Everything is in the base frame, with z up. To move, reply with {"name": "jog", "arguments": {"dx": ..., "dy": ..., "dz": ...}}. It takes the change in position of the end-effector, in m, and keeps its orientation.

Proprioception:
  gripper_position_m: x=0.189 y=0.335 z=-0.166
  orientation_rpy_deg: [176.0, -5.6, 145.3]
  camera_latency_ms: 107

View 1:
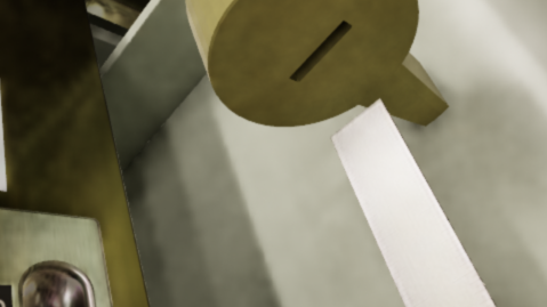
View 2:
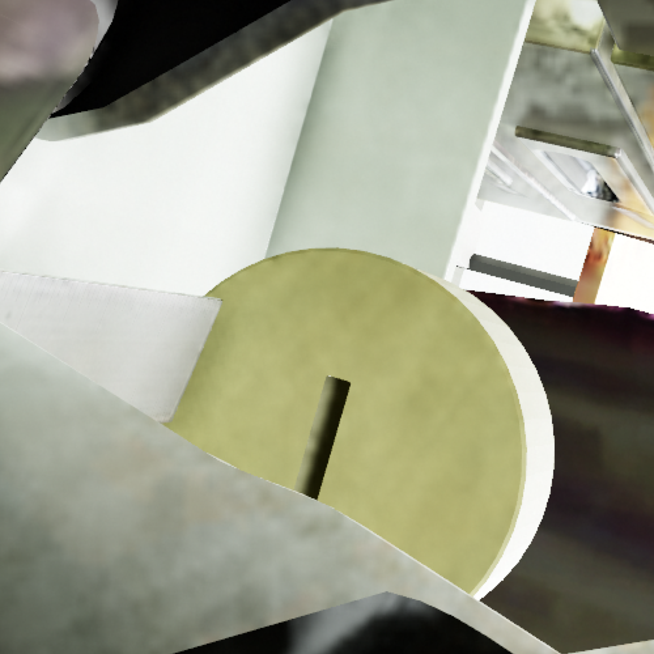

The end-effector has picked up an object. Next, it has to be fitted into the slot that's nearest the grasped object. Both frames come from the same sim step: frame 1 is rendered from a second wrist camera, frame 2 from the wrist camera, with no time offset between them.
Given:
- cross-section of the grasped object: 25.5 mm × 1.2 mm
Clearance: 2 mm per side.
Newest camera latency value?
107 ms
